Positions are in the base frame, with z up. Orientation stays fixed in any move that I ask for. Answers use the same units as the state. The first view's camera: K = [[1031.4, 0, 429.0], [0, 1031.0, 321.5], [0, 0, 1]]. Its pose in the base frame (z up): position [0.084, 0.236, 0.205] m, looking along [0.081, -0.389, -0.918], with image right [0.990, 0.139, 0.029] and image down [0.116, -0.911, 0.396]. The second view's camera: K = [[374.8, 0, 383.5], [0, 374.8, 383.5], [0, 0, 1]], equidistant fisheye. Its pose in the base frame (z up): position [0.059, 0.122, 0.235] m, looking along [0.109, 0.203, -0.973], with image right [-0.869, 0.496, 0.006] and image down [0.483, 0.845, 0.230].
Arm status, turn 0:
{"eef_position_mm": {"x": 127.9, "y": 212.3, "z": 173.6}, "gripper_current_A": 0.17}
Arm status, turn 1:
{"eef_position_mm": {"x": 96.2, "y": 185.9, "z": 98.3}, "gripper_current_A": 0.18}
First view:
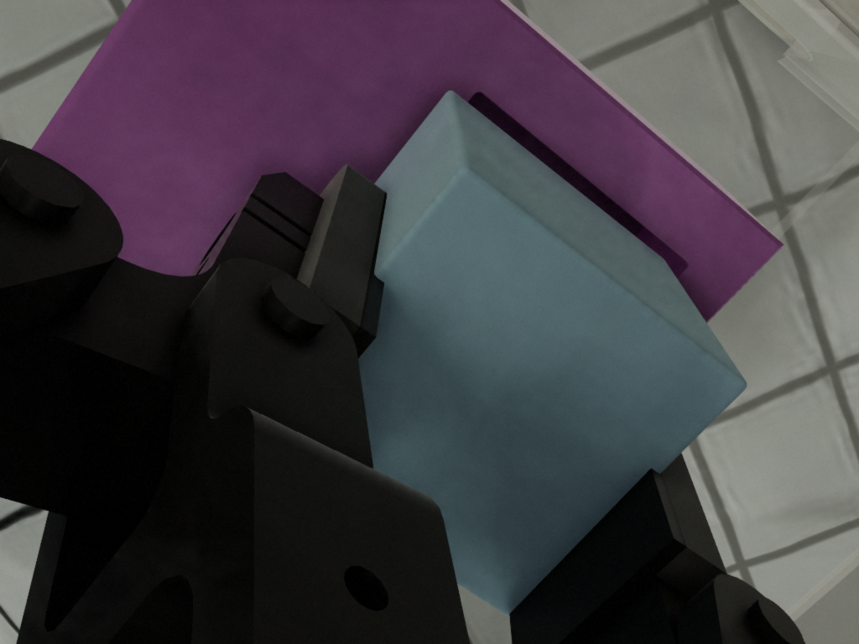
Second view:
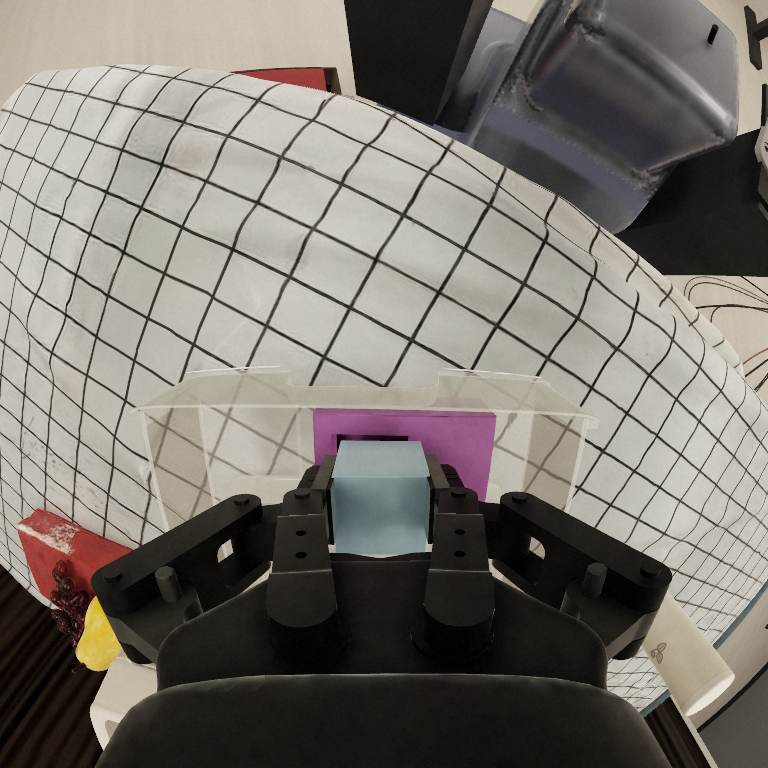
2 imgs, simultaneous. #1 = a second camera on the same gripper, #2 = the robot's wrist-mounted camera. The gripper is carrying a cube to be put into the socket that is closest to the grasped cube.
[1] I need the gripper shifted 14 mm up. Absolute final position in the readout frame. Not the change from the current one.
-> {"x": 96.2, "y": 185.9, "z": 112.3}
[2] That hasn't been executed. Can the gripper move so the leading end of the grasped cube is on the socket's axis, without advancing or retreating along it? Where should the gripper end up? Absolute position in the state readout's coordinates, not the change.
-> {"x": 100.0, "y": 184.0, "z": 98.3}
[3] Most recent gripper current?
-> 0.18 A
